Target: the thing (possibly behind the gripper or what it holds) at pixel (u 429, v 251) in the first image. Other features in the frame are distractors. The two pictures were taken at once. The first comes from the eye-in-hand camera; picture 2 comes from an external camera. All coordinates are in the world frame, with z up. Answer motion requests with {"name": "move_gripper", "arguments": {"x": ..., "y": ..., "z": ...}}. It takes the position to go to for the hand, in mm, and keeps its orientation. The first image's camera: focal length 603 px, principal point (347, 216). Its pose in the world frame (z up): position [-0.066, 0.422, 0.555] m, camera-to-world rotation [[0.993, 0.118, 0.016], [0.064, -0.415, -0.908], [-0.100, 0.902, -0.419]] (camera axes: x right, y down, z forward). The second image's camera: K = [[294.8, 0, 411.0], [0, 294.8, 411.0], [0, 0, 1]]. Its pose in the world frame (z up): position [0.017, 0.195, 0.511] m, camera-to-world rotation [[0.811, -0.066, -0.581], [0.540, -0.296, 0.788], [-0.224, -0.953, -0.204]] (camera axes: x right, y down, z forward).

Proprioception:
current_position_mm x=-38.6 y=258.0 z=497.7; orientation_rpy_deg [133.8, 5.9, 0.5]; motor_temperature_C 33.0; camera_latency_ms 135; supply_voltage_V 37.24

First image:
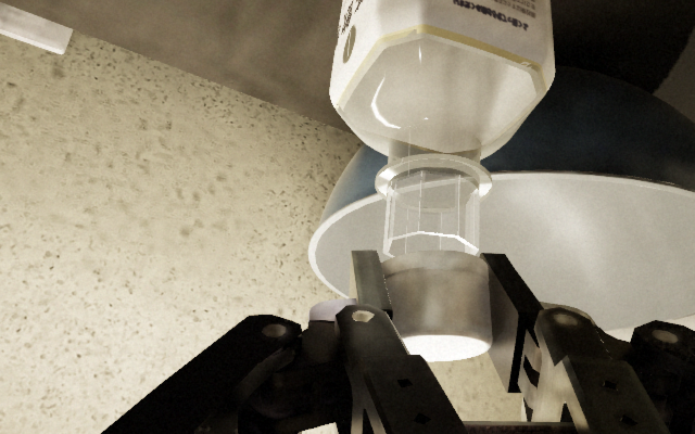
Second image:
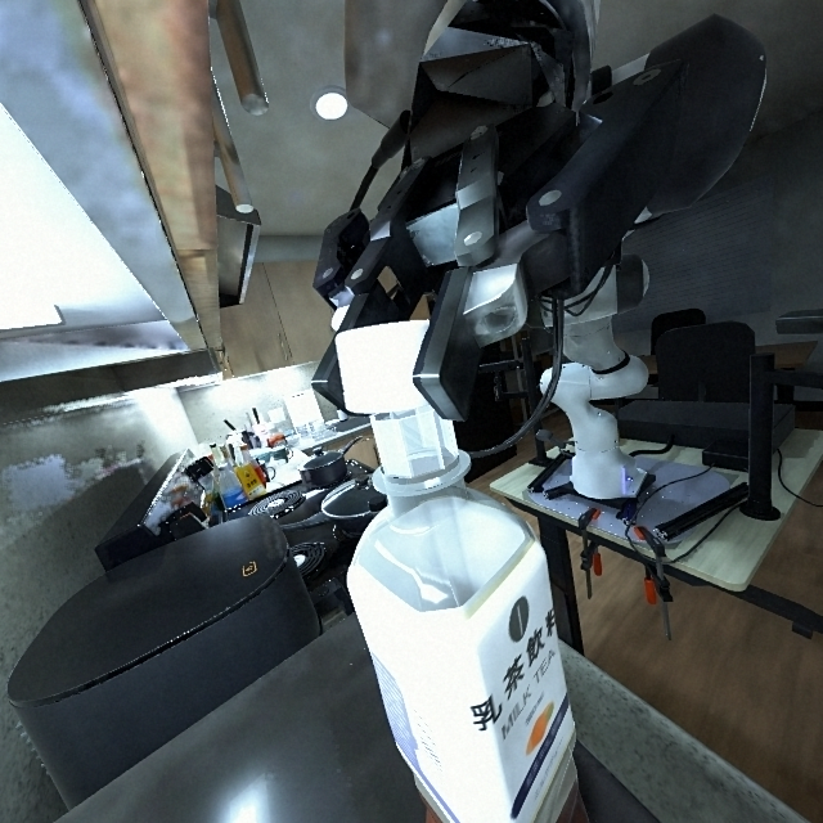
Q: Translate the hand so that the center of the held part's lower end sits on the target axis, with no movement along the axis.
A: {"name": "move_gripper", "arguments": {"x": -39.8, "y": 262.5, "z": 497.7}}
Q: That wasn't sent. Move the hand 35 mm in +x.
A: {"name": "move_gripper", "arguments": {"x": -3.6, "y": 258.0, "z": 497.7}}
